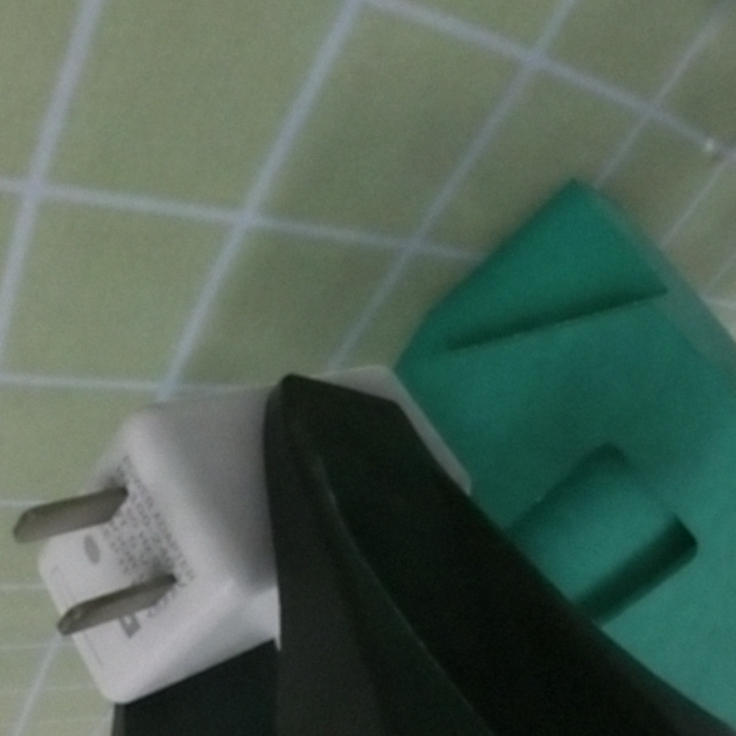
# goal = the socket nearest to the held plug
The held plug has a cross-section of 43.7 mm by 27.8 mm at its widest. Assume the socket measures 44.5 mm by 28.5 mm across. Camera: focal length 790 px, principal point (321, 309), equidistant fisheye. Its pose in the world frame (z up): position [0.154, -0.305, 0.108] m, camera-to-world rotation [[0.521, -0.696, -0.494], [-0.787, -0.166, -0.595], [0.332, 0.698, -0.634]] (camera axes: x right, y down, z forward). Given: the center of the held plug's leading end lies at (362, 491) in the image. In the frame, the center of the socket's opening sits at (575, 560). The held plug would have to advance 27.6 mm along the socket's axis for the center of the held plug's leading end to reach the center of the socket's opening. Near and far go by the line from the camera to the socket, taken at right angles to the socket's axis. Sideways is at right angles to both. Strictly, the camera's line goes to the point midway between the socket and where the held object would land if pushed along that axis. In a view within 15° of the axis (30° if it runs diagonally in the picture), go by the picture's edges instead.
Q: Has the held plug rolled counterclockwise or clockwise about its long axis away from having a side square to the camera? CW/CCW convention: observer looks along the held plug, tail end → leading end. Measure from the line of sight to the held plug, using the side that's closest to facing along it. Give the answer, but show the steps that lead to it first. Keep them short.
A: Across its leading end, its midline runs from (323, 434) to (402, 550)
Square to the camera, that would run from (337, 423) to (387, 558)
So it's rolled about 18° counterclockwise
Answer: Counterclockwise
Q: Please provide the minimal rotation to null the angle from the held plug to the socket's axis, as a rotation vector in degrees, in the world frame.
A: [4, 0, 0]
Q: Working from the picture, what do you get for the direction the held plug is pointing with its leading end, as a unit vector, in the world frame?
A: [0.00, -0.96, -0.30]
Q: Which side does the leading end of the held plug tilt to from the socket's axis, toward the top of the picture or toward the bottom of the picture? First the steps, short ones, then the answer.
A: Leading end at (362, 491)
50 mm back along its center line: (133, 568)
If it were straight, that would be at (145, 587)
The difference has a component of 23.2 px toward the top of the picture
At about 7.29 px/mm, that's 23.2 / 7.29 = 3.2 mm
Its tail end leans asin(3.2 / 50) = 4° that way, so its leading end points toward the bottom of the picture
Answer: Down
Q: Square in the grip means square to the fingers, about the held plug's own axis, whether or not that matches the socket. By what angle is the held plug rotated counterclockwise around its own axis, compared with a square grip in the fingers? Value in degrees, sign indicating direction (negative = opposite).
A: -1
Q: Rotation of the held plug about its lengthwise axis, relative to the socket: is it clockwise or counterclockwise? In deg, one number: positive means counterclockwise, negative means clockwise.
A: -2
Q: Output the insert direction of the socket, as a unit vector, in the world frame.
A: [0.00, -0.93, -0.36]
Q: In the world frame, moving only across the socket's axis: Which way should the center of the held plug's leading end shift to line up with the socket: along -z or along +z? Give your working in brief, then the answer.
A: Move toward the bottom of the picture ≈ 33.8 mm, along [-0.09, -0.36, 0.93]
Move to the far side ≈ -11.8 mm, along [-1.00, 0.03, -0.09]
z: 33.8 × 0.93 + -11.8 × -0.09 = 32.5 mm
Answer: +z
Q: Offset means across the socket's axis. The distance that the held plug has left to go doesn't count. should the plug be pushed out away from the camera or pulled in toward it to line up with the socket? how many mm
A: pulled in toward the camera, 11.8 mm
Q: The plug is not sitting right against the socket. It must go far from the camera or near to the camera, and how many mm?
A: Near to the camera, by 11.8 mm.
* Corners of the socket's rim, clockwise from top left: (460, 565), (607, 435), (705, 550), (543, 667)
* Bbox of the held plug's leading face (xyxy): [267, 361, 480, 603]
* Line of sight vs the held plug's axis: 41 deg
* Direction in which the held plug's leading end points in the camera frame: [0.66, -0.05, 0.75]
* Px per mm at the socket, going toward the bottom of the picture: 5.0
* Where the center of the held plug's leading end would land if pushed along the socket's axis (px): (439, 454)
